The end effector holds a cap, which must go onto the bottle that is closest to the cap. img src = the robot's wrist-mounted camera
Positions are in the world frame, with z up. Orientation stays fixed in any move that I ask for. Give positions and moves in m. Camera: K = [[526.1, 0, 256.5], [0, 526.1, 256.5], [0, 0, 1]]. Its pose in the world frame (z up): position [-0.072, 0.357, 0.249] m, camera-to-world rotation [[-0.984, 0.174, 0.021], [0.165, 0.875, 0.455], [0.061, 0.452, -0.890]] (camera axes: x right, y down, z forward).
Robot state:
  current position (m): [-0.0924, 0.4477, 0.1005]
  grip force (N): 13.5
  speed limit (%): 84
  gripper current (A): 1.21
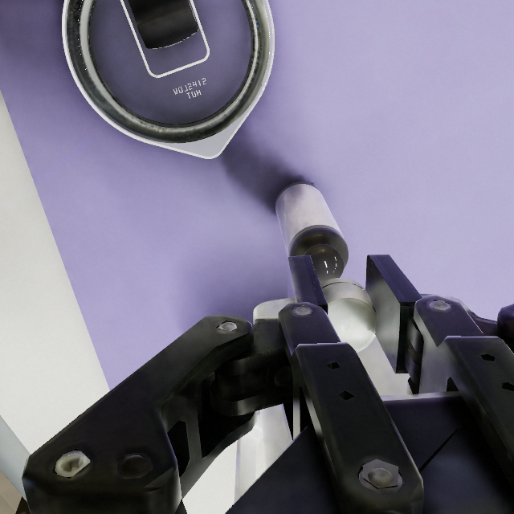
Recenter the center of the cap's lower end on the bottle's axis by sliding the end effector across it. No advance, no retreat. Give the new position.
[-0.0927, 0.4494, 0.1005]

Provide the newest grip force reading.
13.5 N
